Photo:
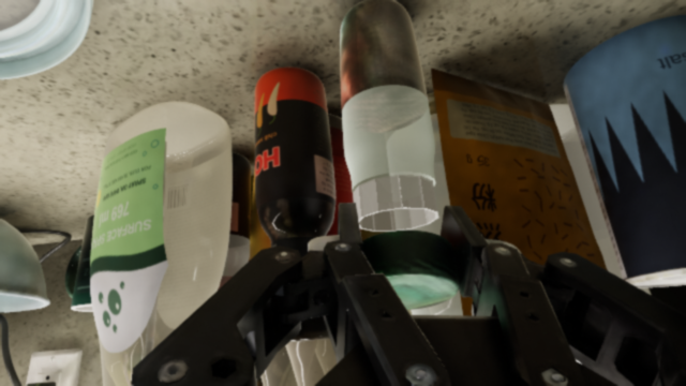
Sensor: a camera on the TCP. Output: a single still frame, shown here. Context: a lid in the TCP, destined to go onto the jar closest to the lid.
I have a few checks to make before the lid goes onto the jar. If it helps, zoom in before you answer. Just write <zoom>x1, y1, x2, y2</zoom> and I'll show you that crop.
<zoom>330, 150, 490, 310</zoom>
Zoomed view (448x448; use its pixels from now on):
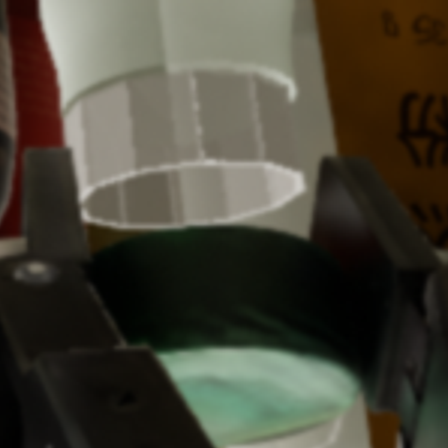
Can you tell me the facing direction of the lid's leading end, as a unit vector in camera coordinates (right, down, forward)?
[-0.01, -0.83, 0.56]
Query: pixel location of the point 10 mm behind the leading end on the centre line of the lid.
(207, 354)
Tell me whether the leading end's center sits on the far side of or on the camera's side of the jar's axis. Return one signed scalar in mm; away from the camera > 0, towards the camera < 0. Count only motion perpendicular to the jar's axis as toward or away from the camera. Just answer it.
-3
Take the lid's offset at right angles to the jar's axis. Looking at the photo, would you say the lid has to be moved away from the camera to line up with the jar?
Yes
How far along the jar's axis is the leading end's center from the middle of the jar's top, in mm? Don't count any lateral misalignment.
15 mm
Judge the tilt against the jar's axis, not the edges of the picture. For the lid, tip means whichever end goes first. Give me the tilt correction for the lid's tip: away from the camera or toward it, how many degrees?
Toward the camera, 14°
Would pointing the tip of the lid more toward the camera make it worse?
No
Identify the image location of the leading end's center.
(200, 290)
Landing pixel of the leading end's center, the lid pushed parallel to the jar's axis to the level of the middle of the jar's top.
(189, 191)
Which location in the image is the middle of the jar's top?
(187, 197)
